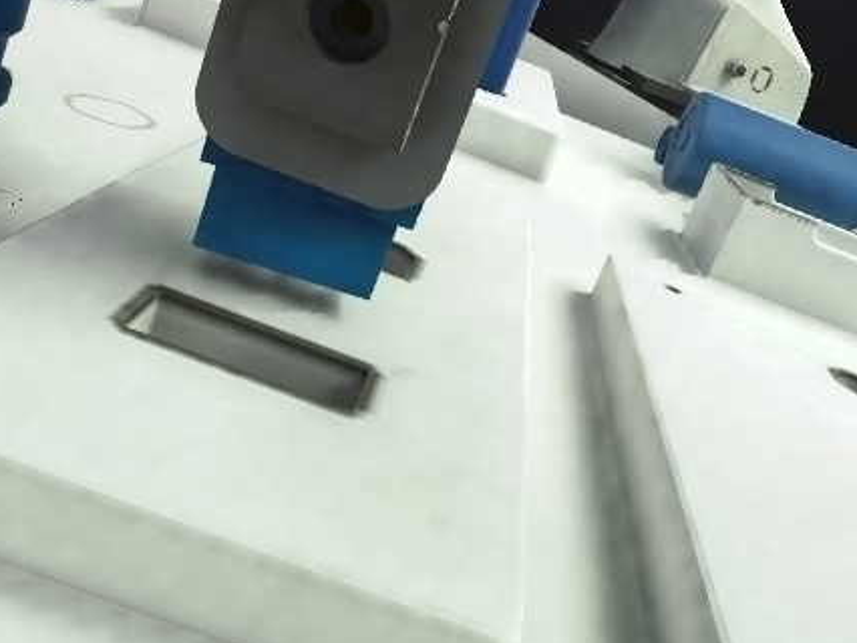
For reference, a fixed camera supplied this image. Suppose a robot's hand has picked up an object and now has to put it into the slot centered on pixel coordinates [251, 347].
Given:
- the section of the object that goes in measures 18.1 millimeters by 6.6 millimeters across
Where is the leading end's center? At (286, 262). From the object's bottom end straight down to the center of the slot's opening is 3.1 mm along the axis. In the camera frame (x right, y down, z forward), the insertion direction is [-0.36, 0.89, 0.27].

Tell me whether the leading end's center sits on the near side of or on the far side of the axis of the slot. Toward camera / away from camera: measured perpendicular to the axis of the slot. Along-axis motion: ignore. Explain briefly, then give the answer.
Leading end at (286, 262), slot at (251, 347)
Gap along the axis ≈ 3.1 mm
Pushed straight in, it lands at (276, 290)
Its miss has a component of 61.7 px to the far side
Scale that way ≈ 4.4 px/mm
Offset = 61.7 / 4.4 = 14.0 mm
=> Far side
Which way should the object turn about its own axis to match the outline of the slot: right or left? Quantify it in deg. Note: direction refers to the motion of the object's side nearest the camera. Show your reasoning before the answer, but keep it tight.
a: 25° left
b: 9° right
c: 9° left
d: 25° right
Across its leading end, its midline runs from (197, 234) to (371, 289)
Matched to the slot, that would run from (200, 230) to (370, 294)
So it's rolled about 9° right
=> c
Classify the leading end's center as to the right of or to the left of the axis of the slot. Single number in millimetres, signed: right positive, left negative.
0.5
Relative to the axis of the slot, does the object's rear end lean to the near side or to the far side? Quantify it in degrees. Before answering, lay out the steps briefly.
If it were straight, the object would be seen about 69° from end-on
It's seen about 69° from end-on
Its rear end leans 69 - 69 = 0°
=> 0°
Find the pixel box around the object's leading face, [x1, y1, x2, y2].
[191, 224, 371, 302]
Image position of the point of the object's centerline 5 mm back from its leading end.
(301, 217)
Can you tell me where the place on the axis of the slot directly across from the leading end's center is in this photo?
(262, 315)
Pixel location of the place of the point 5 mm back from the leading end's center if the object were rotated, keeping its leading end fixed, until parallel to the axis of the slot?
(301, 217)
